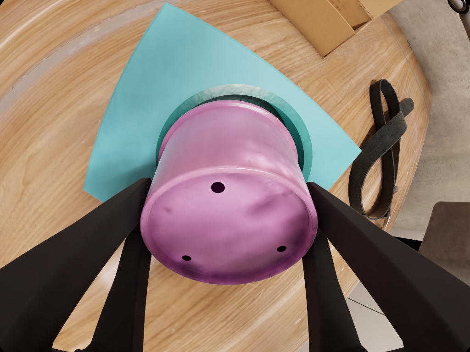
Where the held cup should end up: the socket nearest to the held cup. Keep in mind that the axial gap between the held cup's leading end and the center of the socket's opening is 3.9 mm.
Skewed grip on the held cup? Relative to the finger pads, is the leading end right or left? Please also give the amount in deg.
0°
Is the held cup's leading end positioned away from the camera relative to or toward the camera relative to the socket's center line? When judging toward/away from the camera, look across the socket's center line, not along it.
toward
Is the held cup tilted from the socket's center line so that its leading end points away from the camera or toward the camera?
toward
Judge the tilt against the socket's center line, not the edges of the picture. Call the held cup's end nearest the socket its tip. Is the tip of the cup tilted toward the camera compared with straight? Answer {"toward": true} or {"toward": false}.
{"toward": true}
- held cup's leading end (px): (228, 169)
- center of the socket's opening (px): (235, 167)
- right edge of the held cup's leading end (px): (295, 165)
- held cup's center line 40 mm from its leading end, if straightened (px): (231, 235)
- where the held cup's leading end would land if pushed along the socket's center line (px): (228, 165)
